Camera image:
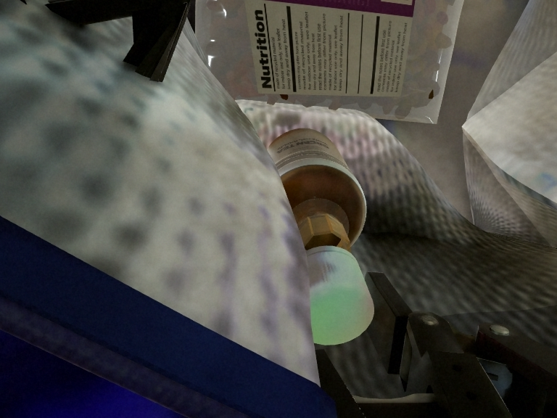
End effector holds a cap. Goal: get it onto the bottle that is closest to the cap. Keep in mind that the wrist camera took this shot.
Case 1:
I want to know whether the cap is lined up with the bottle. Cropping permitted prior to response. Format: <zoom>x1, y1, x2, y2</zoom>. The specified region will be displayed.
<zoom>240, 180, 400, 340</zoom>
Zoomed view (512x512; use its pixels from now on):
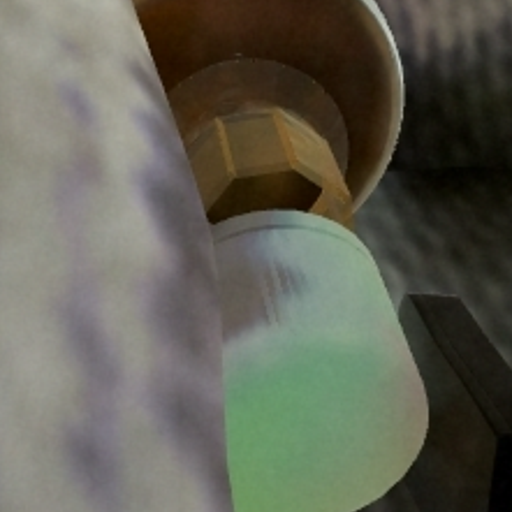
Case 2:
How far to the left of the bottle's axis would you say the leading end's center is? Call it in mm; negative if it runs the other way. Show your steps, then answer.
Leading end at [263, 304], bottle at [272, 239]
Gap along the axis ≈ 23.2 mm
Pushed straight on, it lands at [245, 225]
Its miss has a component of 22.6 px left
Scale that way ≈ 6.88 px/mm
Offset = 22.6 / 6.88 = 3.3 mm
So: 3.3
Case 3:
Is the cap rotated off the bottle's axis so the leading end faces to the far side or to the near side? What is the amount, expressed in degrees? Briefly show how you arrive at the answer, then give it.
Leading end at [263, 304]
20 mm back along its center line: [286, 417]
If it were straight, that would be at [283, 389]
The difference has a component of 29.8 px to the far side
At about 7.38 px/mm, that's 29.8 / 7.38 = 4.0 mm
Its back end leans asin(4.0 / 20) = 12° that way, so its leading end points to the near side
So: 12° to the near side
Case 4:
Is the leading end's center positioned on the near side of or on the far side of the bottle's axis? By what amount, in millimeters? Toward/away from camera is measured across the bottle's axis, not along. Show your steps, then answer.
Leading end at [263, 304], bottle at [272, 239]
Gap along the axis ≈ 23.2 mm
Pushed straight on, it lands at [245, 225]
Its miss has a component of 20.1 px to the near side
Scale that way ≈ 6.17 px/mm
Offset = 20.1 / 6.17 = 3.3 mm
So: 3.3 mm to the near side
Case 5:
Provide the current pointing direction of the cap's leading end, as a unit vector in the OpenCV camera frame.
[-0.04, -0.53, 0.85]
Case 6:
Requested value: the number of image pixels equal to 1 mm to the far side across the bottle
6.1
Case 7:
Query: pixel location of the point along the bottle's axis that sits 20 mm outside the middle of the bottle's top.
[290, 307]
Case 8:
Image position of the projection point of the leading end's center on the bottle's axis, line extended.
[294, 319]
